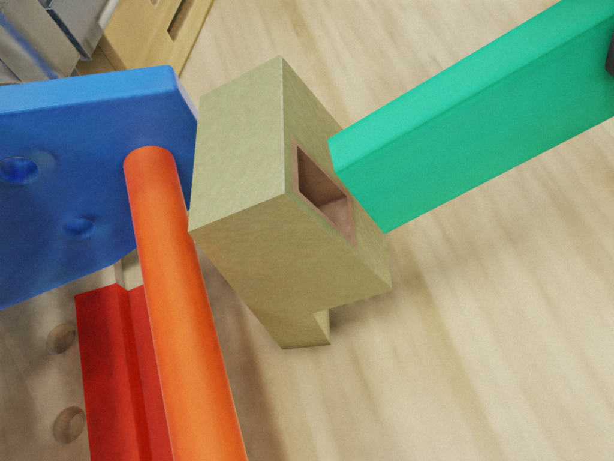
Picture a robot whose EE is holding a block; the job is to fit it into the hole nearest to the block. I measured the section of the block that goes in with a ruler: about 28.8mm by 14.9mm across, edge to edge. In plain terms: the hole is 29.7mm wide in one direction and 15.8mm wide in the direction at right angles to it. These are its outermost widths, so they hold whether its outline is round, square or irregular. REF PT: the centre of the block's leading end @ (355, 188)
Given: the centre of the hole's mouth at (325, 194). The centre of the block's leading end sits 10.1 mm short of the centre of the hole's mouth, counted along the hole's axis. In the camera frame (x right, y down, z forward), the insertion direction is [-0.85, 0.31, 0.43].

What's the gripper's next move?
Tilt the block's back end 8° toward the bottom of the picture and 7° toward the viewer, pivoting on its leading end. Roll it 9° anticlockwise, as seen from its back end. Move the block 1.6 mm toward the top of the picture and 1.8 mm away from the viewer. Then guide it straight in.
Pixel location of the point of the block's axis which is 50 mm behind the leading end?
(526, 95)
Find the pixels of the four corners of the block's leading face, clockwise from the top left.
(326, 138), (374, 201), (384, 235), (333, 172)
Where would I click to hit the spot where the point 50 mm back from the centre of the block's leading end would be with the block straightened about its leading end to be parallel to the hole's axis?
(537, 118)
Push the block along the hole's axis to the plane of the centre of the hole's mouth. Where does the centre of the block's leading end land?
(324, 200)
